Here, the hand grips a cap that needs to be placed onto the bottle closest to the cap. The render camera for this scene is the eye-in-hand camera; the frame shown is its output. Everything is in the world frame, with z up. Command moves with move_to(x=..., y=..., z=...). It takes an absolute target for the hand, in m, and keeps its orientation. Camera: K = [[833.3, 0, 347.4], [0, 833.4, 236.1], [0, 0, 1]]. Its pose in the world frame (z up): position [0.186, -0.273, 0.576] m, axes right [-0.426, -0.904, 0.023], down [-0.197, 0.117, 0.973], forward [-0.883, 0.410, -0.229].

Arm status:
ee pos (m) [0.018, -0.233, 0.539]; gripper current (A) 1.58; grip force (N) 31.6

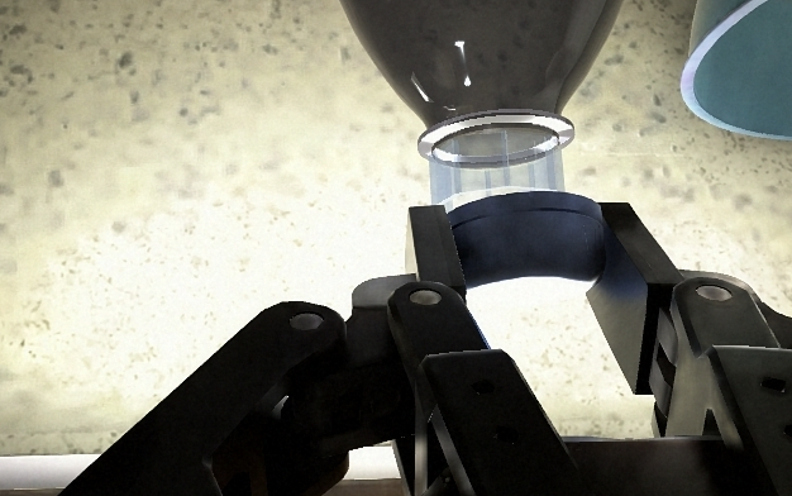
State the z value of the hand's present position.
0.539 m

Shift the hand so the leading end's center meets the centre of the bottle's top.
move_to(x=0.019, y=-0.229, z=0.536)

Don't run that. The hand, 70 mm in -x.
move_to(x=-0.052, y=-0.233, z=0.539)
